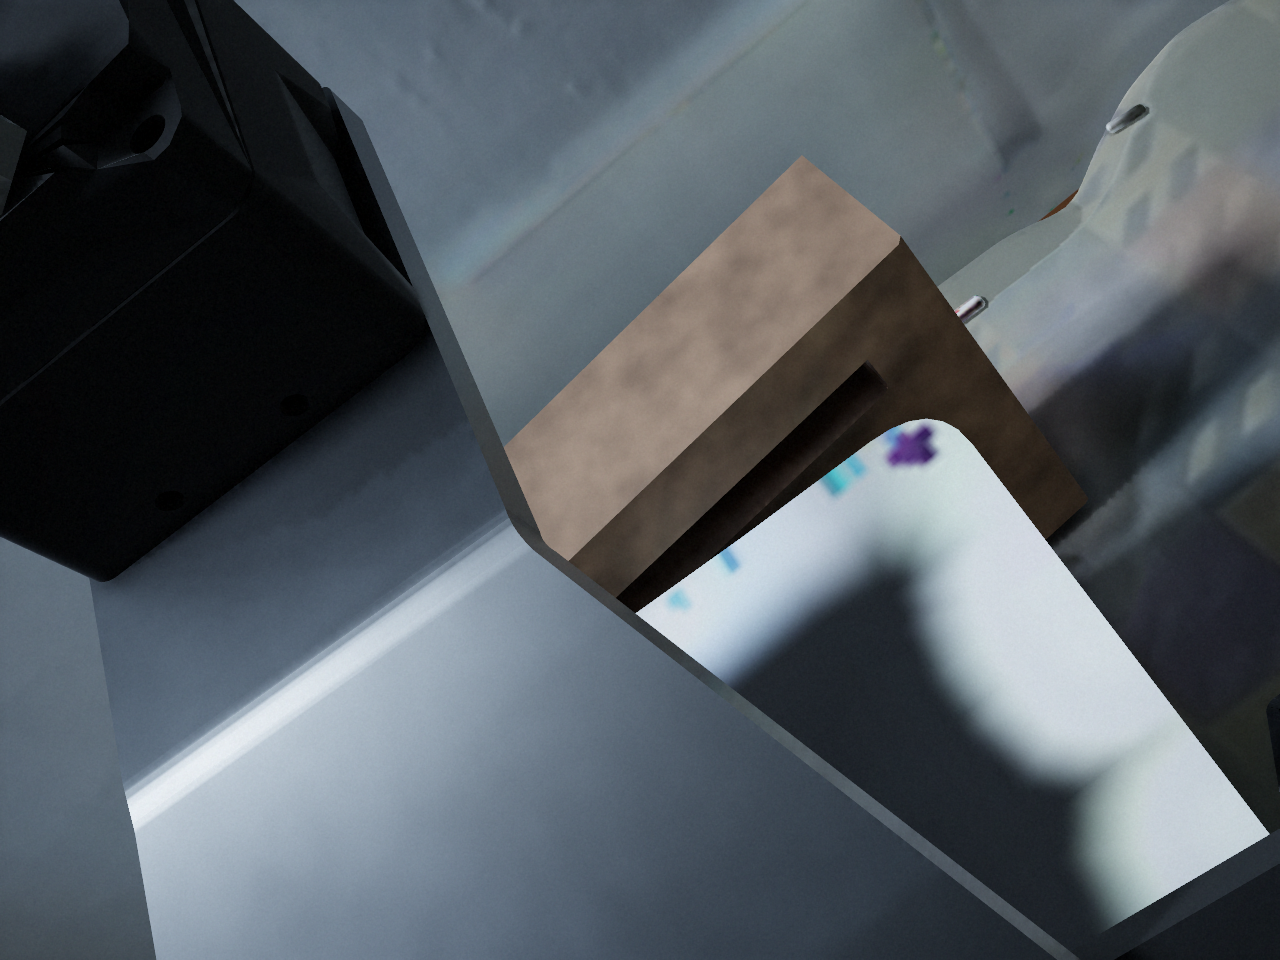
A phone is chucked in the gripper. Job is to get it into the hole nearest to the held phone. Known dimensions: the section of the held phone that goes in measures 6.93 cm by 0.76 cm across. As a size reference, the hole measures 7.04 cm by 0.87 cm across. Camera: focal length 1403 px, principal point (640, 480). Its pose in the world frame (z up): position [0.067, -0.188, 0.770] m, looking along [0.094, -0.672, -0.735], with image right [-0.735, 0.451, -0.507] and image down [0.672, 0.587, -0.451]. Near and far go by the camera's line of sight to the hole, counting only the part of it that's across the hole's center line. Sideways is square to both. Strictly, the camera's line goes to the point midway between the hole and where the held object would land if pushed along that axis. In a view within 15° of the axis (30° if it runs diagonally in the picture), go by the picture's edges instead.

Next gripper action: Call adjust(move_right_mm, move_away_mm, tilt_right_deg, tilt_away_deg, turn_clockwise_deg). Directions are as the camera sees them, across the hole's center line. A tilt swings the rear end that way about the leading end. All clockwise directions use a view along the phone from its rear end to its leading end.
adjust(-5.0, -4.1, 9, 2, -1)
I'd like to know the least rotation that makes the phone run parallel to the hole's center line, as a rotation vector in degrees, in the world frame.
[-3, 0, 8]
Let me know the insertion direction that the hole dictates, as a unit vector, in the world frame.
[0.00, -1.00, 0.00]
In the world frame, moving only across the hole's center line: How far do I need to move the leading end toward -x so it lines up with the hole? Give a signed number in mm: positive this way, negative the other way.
-5
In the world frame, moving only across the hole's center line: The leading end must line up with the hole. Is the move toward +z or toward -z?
+z
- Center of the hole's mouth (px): (706, 537)
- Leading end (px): (755, 544)
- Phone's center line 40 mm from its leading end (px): (868, 754)
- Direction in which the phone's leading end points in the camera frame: [-0.31, -0.66, 0.68]
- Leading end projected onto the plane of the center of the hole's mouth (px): (743, 529)
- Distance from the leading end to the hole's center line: 6 mm
